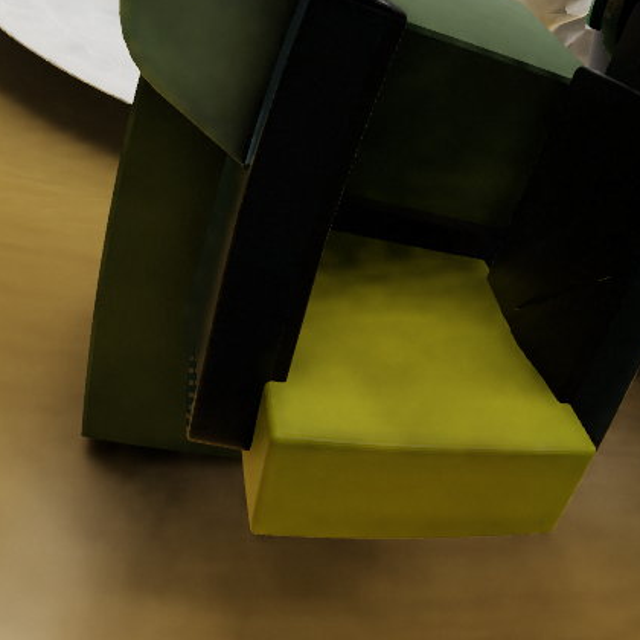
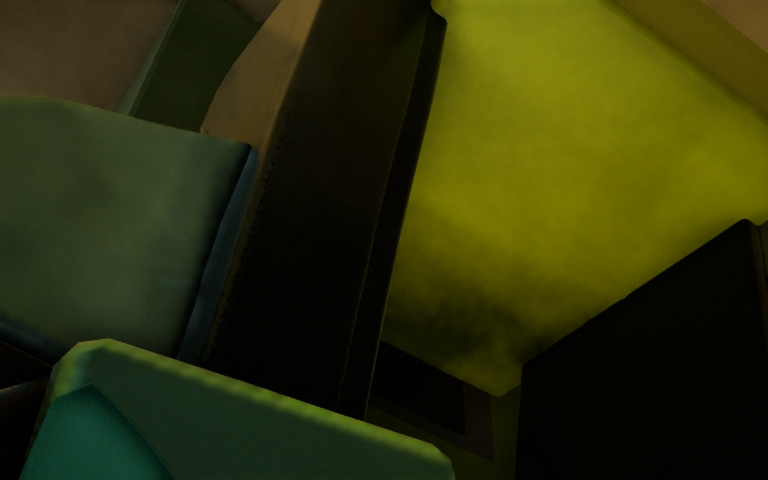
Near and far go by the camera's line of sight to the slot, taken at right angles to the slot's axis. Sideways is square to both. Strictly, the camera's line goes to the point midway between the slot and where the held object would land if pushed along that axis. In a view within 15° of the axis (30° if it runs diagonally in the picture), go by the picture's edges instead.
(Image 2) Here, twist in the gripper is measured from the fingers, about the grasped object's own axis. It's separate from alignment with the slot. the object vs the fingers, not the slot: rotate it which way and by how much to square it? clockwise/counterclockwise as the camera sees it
clockwise, 3°
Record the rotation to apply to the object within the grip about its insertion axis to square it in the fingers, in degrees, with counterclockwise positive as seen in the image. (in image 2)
-3°
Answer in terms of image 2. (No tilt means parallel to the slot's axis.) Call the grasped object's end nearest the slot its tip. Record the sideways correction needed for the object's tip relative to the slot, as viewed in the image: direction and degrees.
Right, 3°
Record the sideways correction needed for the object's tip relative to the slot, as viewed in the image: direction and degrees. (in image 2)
Right, 3°
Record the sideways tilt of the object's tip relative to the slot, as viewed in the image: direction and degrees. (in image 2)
Left, 3°
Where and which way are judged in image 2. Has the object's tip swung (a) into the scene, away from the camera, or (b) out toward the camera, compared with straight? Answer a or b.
a
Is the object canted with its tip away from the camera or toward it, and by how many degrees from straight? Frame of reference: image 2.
Tip away from the camera, 3°
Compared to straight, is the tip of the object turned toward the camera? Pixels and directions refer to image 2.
No
